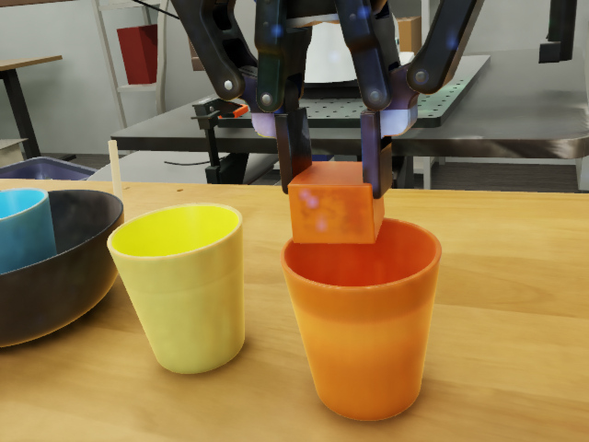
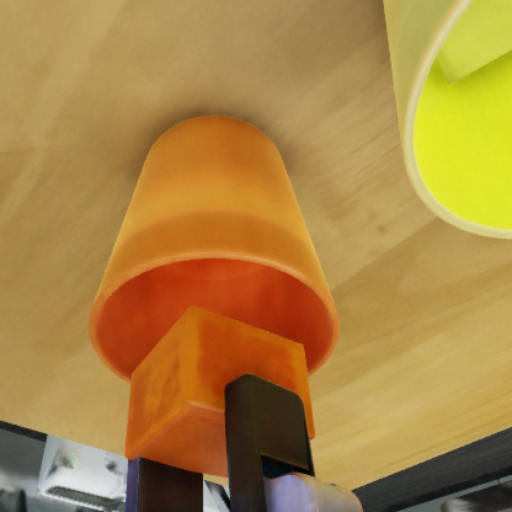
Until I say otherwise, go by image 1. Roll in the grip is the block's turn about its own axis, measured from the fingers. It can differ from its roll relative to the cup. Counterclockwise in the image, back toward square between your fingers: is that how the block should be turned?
No

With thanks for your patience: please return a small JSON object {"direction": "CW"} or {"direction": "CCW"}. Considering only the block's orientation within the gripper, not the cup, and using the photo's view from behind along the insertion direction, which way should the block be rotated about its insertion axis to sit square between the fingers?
{"direction": "CW"}

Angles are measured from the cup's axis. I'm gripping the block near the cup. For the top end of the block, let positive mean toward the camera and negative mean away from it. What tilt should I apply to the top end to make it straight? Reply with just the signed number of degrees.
2

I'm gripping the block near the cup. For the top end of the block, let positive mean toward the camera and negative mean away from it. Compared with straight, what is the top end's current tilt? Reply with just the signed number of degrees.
-2

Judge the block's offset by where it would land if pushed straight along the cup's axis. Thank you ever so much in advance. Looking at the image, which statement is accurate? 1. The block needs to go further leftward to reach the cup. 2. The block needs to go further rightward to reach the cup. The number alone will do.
2

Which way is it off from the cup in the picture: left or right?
Left

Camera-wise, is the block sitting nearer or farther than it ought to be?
nearer

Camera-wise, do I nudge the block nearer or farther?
farther
